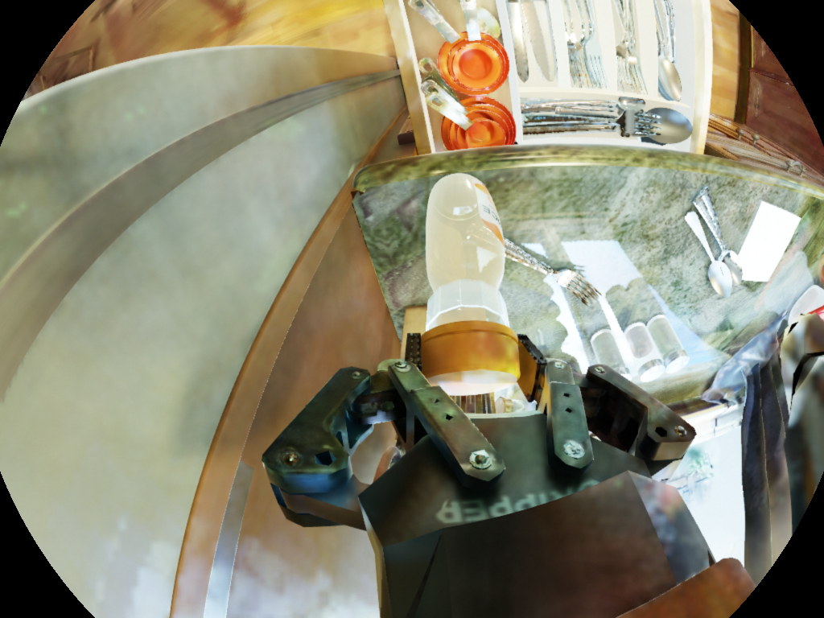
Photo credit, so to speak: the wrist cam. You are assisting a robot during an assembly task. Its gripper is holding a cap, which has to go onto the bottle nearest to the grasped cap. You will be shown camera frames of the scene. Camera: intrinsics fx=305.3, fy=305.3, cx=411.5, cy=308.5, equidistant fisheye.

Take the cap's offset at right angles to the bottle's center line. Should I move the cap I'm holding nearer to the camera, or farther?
I should move it farther.

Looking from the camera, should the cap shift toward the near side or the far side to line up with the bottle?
Far side

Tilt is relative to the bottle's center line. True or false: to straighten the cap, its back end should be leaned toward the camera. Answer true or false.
true

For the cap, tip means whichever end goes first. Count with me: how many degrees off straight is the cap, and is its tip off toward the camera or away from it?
16 degrees, toward the camera.

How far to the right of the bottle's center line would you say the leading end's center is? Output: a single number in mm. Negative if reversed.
0
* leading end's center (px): [467, 342]
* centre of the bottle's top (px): [467, 335]
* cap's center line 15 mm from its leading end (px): [468, 368]
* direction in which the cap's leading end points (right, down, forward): [0.03, -0.87, 0.49]
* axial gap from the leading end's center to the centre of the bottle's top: 7 mm
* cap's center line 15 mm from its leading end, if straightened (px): [468, 365]
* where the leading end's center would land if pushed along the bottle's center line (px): [467, 332]
